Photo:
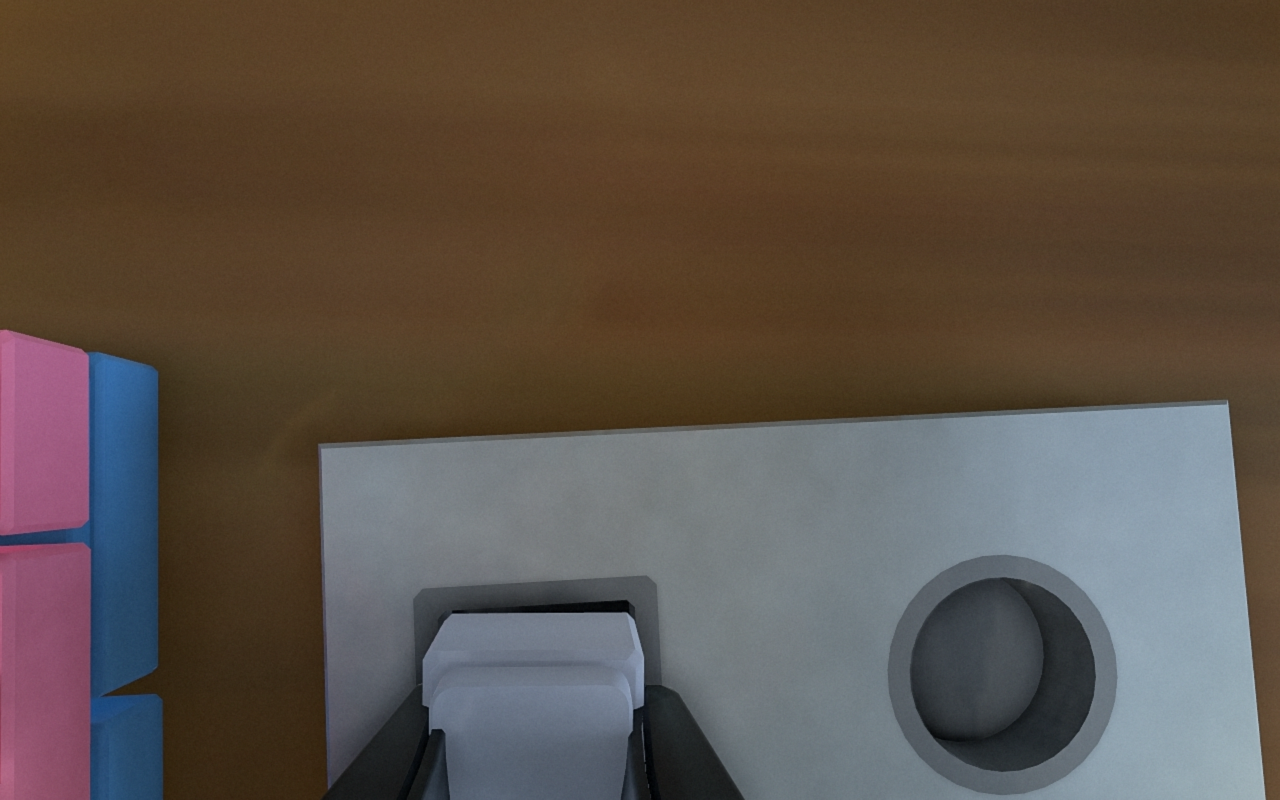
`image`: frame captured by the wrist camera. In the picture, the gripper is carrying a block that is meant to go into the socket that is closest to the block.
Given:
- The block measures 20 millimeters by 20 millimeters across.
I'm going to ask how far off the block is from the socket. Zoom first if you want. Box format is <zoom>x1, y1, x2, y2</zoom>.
<zoom>310, 370, 740, 800</zoom>
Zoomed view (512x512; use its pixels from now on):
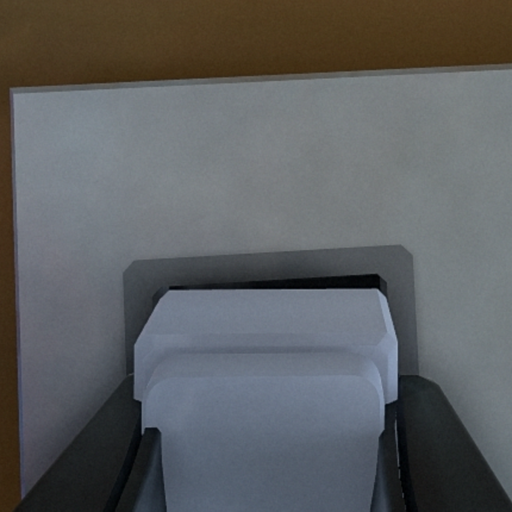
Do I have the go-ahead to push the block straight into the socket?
Not yet. Tilt the block's back end 5 deg up in the image, pivoting on its leading end. Twist it 3 deg counterclockwise, as seen from its back end. Then slide it straight in.
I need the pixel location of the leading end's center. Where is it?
(273, 400)
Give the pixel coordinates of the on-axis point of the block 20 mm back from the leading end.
(263, 488)
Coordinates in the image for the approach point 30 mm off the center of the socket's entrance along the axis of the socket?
(260, 505)
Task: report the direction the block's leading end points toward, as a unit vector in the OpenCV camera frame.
[-0.07, -0.01, 1.00]
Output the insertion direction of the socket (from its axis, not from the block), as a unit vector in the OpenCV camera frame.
[-0.07, 0.08, 0.99]
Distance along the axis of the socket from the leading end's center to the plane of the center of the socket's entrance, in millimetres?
Hard to tell when looking along the axis: about 0 to 8 mm. A side view would settle it.
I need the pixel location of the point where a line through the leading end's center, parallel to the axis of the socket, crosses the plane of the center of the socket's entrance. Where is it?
(273, 396)
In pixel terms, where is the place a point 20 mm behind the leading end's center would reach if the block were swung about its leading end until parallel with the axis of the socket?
(263, 464)
